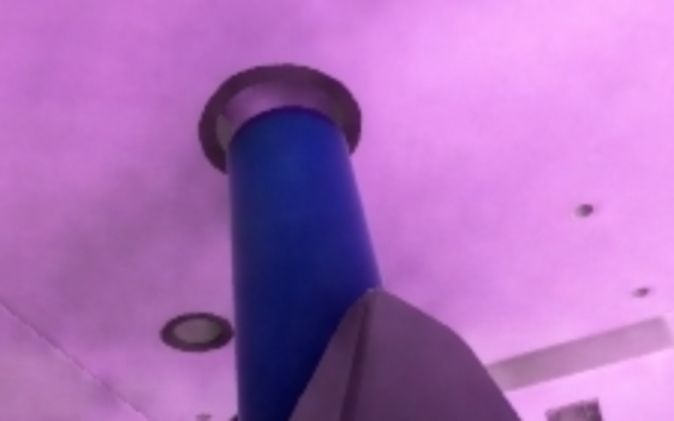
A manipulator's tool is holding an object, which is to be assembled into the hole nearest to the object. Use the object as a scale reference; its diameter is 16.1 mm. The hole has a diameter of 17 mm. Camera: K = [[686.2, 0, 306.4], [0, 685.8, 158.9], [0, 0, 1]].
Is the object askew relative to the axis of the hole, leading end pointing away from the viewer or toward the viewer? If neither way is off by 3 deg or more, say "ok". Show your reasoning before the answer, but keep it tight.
Leading end at (287,153)
30 mm back along its center line: (315,339)
If it were straight, that would be at (309,352)
The difference has a component of 12.1 px toward the viewer
At about 5.36 px/mm, that's 12.1 / 5.36 = 2.3 mm
Its tail end leans asin(2.3 / 30) = 4° that way, so its leading end points away from the viewer
Final answer: Away
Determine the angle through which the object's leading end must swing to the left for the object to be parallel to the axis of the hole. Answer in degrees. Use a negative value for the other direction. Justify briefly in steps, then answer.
Leading end at (287,153)
30 mm back along its center line: (315,339)
If it were straight, that would be at (309,352)
The difference has a component of 7.5 px to the right
At about 9.95 px/mm, that's 7.5 / 9.95 = 0.8 mm
Its tail end leans asin(0.8 / 30) = 2° that way, so its leading end points to the left
Final answer: -2
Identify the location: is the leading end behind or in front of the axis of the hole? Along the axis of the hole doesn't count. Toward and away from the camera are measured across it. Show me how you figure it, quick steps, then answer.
Leading end at (287,153), hole at (280,131)
Gap along the axis ≈ 2.5 mm
Pushed straight in, it lands at (285,141)
Its miss has a component of 10.3 px away from the viewer
Scale that way ≈ 5.56 px/mm
Offset = 10.3 / 5.56 = 1.9 mm
Final answer: Behind
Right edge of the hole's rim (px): (343,124)
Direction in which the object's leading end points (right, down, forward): [-0.12, -0.62, 0.77]
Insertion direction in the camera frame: [-0.10, -0.68, 0.73]
